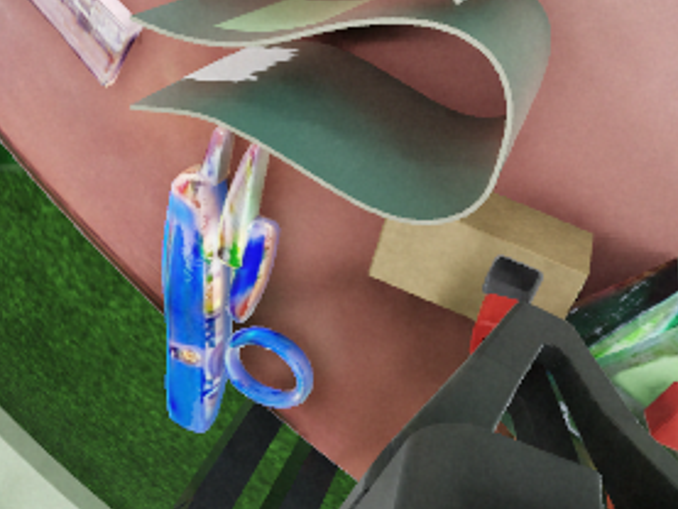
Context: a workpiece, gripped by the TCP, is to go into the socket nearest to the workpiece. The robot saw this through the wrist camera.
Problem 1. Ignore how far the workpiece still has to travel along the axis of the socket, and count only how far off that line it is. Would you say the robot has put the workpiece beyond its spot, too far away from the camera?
Yes
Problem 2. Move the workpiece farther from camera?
No
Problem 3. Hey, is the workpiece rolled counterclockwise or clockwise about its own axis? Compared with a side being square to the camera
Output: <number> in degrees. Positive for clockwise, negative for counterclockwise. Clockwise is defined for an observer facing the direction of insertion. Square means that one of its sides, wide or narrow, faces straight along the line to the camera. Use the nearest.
-2.6
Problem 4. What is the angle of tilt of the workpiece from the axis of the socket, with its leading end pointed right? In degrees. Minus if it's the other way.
-0.1
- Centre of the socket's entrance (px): (512, 282)
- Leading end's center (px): (504, 314)
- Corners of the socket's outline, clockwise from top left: (498, 255), (543, 273), (525, 309), (482, 291)
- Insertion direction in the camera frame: [0.18, -0.46, 0.87]
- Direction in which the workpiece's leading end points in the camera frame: [0.17, -0.45, 0.88]
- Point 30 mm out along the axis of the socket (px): (487, 361)
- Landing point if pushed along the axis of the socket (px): (510, 296)
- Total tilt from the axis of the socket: 0.8°
